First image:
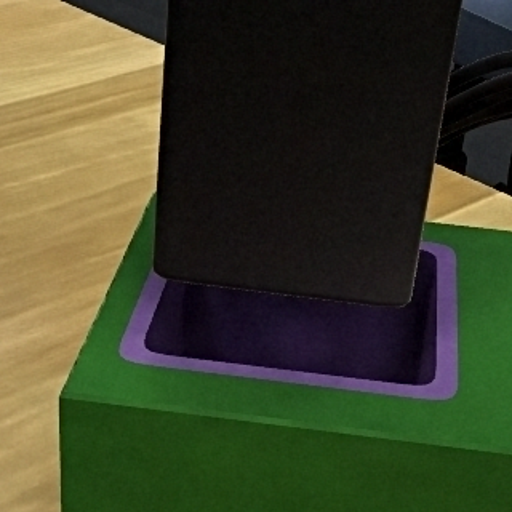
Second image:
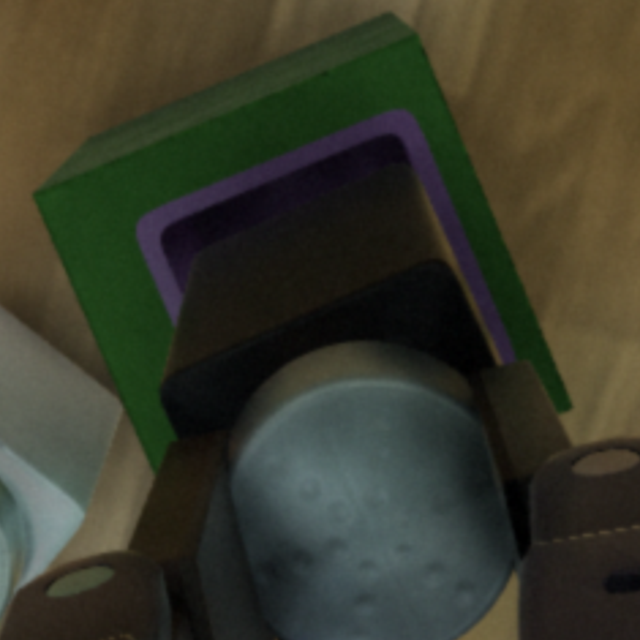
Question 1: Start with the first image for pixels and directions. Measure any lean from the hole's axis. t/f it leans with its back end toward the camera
false
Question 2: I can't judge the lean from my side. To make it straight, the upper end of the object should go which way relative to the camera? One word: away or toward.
toward
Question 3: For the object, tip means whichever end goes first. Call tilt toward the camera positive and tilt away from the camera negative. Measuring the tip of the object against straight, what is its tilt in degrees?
+3°
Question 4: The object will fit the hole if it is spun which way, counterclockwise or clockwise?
clockwise
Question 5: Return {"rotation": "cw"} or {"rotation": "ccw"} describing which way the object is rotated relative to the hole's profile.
{"rotation": "ccw"}
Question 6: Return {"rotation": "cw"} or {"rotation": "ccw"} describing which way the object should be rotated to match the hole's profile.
{"rotation": "cw"}
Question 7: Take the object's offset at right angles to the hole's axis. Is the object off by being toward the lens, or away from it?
Away from the lens, 0.9 mm.
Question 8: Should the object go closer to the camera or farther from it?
Closer
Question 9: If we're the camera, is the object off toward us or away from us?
away from us
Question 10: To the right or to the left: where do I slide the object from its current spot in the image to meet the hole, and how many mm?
To the right, 2.5 mm
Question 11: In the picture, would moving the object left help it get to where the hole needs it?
No
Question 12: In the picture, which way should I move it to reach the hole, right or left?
right
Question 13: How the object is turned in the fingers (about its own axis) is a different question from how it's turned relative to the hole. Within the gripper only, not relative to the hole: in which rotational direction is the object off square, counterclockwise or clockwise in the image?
Counterclockwise
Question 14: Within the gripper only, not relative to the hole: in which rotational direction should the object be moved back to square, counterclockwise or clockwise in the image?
Clockwise
